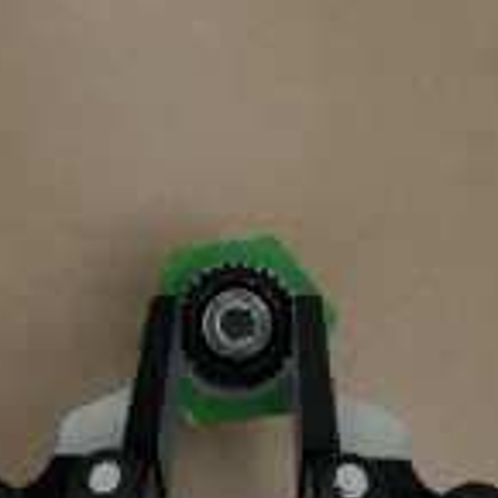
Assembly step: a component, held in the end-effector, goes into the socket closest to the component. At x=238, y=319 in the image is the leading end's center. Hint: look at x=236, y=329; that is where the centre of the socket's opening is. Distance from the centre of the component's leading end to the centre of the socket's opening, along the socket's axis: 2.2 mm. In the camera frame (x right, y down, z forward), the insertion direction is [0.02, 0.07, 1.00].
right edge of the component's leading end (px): x=297, y=319
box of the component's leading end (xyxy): [180, 260, 297, 378]
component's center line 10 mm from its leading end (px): x=237, y=323
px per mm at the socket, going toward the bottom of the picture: 4.1
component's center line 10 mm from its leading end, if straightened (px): x=237, y=323
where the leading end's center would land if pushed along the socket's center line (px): x=238, y=318
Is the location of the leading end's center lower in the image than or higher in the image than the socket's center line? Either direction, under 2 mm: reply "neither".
higher
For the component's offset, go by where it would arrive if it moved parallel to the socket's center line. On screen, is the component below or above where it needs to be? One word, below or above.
above
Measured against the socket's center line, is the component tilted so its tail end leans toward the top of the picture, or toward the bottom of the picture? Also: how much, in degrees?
0°
